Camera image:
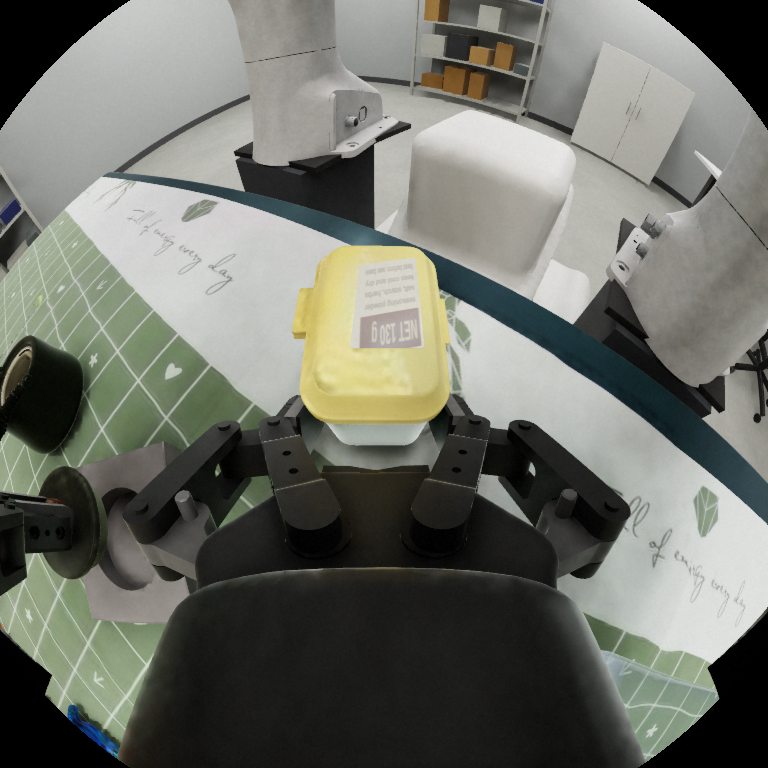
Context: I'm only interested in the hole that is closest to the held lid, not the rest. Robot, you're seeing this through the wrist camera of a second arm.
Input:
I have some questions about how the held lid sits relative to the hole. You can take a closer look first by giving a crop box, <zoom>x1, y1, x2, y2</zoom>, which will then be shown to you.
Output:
<zoom>20, 440, 260, 680</zoom>
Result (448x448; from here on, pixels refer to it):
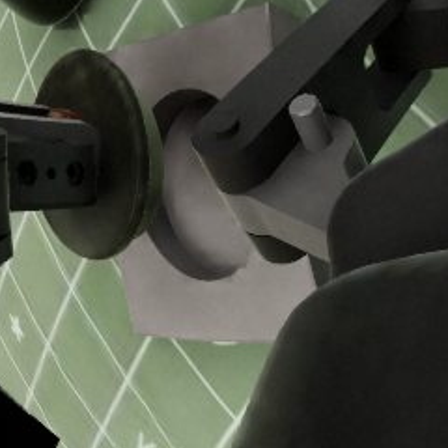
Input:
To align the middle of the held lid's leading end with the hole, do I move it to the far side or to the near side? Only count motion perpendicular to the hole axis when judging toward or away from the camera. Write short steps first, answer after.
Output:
Leading end at (112, 158), hole at (190, 184)
Gap along the axis ≈ 27.9 mm
Pushed straight in, it lands at (173, 165)
Its miss has a component of 16.5 px to the far side
Scale that way ≈ 1.97 px/mm
Offset = 16.5 / 1.97 = 8.4 mm
=> near side
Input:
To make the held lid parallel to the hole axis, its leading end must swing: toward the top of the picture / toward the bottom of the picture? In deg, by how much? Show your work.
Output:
Leading end at (112, 158)
10 mm back along its center line: (88, 154)
If it were straight, that would be at (87, 154)
The difference has a component of 0.1 px toward the top of the picture
At about 3.55 px/mm, that's 0.1 / 3.55 = 0.0 mm
Its tail end leans asin(0.0 / 10) = 0° that way
=> 0°
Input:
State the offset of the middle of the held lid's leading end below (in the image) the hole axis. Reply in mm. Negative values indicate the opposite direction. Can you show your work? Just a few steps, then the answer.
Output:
Leading end at (112, 158), hole at (190, 184)
Gap along the axis ≈ 27.9 mm
Pushed straight in, it lands at (173, 165)
Its miss has a component of 17.6 px toward the top of the picture
Scale that way ≈ 3.06 px/mm
Offset = 17.6 / 3.06 = 5.8 mm
=> -5.8
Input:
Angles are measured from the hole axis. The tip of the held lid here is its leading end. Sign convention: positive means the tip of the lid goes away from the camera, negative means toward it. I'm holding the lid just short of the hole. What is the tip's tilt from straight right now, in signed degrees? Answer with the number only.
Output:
2
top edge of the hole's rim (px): (188, 88)
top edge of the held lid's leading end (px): (112, 75)
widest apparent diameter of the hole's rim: 194 px
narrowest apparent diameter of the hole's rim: 125 px
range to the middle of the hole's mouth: 21.6 cm
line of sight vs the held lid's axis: 50°
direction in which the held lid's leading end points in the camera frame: [-0.06, 0.43, 0.90]
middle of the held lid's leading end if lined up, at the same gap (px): (128, 179)
